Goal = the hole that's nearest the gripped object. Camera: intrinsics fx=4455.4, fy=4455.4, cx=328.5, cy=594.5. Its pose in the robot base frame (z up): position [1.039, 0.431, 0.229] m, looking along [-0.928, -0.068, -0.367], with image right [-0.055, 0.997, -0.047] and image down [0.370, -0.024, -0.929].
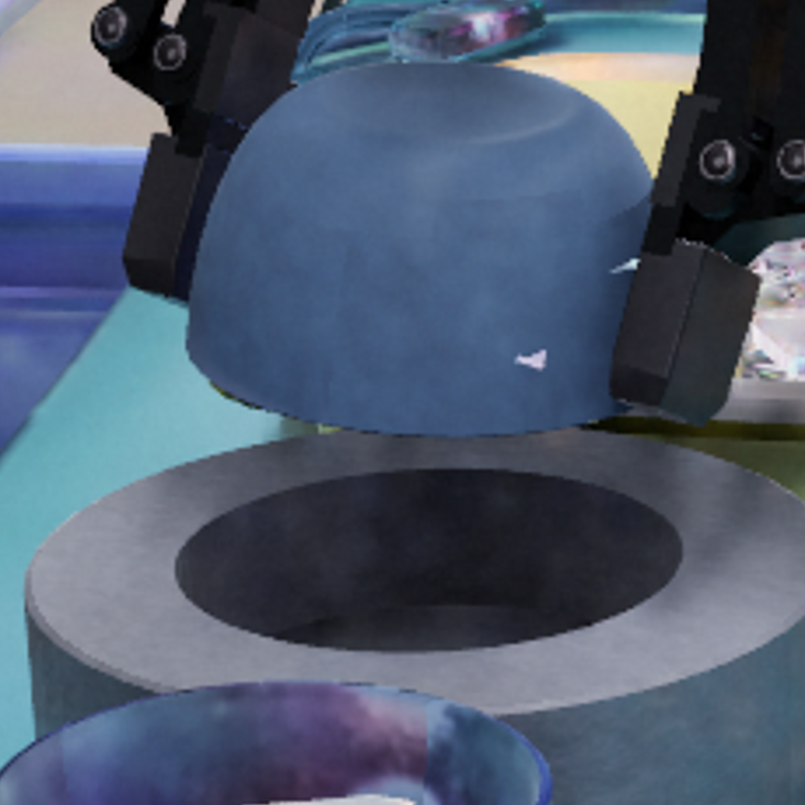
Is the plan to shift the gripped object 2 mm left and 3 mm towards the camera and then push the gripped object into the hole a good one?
Not yet. Tilt the gripped object's top 4° left, pivoting on its lower end. Then make that move, and slide it straight in.
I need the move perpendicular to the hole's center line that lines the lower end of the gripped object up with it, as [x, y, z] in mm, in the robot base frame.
[3.6, -1.7, 0.0]
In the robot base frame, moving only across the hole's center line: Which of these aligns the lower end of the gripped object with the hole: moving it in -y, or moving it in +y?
-y
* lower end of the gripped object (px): (434, 348)
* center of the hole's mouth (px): (428, 555)
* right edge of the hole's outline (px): (683, 545)
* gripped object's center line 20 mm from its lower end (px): (439, 195)
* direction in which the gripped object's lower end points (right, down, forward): [-0.02, 0.92, 0.40]
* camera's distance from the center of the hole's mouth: 56.0 cm
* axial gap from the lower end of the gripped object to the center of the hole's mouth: 26 mm
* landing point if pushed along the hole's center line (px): (442, 545)
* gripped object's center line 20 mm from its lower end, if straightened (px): (428, 194)
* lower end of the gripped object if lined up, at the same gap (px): (420, 358)
